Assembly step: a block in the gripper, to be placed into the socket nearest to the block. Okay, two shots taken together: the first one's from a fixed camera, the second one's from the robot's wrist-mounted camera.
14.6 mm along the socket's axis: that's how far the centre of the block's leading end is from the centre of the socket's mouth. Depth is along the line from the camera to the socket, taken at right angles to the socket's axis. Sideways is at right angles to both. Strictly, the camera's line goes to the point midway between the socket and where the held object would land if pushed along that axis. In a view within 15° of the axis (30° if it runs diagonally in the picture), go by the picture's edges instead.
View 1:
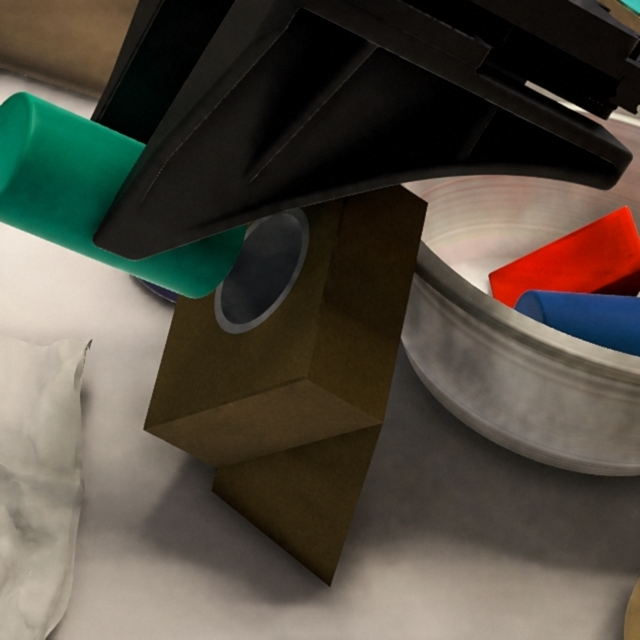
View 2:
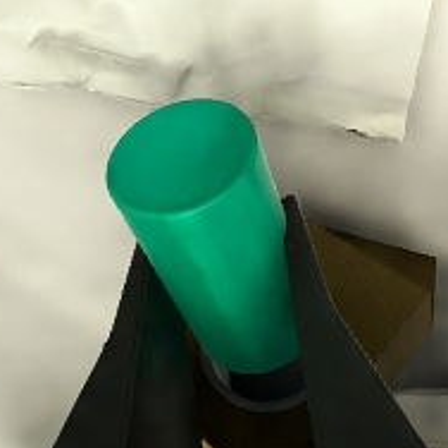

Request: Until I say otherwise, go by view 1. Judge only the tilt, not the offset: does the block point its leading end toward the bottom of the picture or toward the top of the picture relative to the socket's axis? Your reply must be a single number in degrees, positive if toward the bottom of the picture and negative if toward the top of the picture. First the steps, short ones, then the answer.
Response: Leading end at (214, 242)
50 mm back along its center line: (35, 166)
If it were straight, that would be at (48, 143)
The difference has a component of 27.0 px toward the bottom of the picture
At about 4.36 px/mm, that's 27.0 / 4.36 = 6.2 mm
Its rear end leans asin(6.2 / 50) = 7° that way, so its leading end points toward the top of the picture
So: -7
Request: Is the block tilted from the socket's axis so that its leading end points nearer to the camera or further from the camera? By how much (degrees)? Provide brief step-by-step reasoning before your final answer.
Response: If it were straight, the block would be seen about 62° from end-on
It's seen about 63° from end-on
Its rear end leans 63 - 62 = 1° further from the camera, so its leading end points nearer to the camera
So: Nearer, 1 deg
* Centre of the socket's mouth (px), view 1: (260, 268)
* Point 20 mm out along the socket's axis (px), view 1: (198, 231)
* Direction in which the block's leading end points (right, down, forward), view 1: [0.79, 0.32, 0.52]
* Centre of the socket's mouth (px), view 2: (266, 343)
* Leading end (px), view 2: (256, 318)
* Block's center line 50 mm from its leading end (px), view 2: (193, 187)
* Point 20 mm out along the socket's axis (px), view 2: (249, 311)
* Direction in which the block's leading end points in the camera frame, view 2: [0.34, 0.62, 0.70]
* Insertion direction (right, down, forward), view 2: [0.32, 0.53, 0.78]
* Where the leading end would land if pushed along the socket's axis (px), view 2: (268, 341)
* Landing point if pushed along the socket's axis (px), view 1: (259, 268)
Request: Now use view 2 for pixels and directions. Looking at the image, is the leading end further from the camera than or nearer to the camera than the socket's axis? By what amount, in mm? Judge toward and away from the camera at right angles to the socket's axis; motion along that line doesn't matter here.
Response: Further, 0.2 mm
